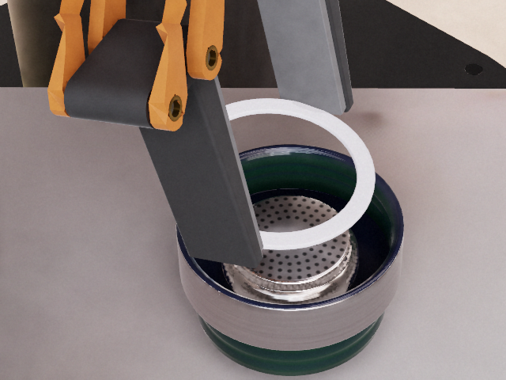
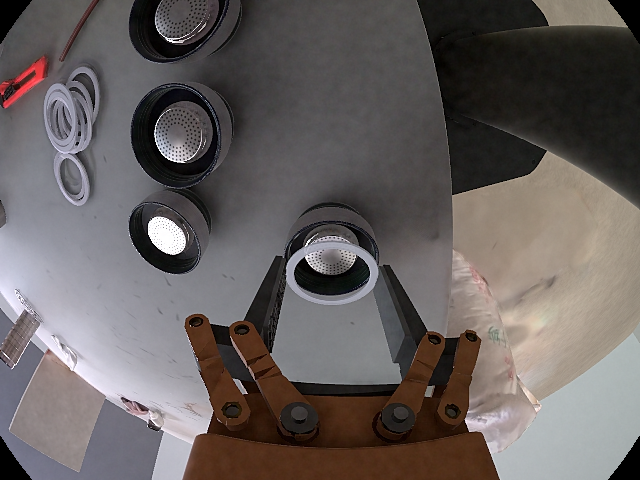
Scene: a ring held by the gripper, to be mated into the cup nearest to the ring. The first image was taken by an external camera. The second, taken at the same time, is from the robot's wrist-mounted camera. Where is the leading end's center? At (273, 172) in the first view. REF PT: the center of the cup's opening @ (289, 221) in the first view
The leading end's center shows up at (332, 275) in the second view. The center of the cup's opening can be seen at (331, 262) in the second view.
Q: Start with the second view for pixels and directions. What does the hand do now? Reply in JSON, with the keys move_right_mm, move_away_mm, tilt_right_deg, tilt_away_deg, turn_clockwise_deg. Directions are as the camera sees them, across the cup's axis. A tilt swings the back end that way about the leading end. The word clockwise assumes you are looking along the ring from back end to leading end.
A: {"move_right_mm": -0.1, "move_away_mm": 4.7, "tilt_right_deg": 1, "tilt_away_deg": -5, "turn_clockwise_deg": 0}
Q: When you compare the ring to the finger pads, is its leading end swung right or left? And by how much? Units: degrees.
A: Unclear from this view: somewhere between 11° left and 63° right. A closer look or another angle would help.
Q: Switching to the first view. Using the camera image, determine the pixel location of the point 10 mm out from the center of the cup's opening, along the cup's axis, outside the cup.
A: (289, 197)
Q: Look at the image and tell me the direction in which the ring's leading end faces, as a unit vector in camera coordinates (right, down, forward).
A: [-0.06, 0.67, 0.74]
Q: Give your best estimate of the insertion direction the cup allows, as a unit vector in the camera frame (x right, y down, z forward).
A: [0.02, 0.71, 0.70]
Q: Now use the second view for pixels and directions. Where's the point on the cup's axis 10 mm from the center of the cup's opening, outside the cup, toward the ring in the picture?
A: (331, 272)
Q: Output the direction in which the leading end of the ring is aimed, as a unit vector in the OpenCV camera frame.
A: [0.03, -0.64, 0.77]
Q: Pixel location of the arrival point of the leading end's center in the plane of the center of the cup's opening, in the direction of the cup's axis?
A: (331, 257)
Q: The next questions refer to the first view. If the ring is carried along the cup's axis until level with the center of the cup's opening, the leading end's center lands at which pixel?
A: (274, 218)
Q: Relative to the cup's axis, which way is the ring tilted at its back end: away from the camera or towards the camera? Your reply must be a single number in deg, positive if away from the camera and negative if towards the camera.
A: -3
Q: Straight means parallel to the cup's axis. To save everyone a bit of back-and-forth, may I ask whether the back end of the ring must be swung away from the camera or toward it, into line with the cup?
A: Away
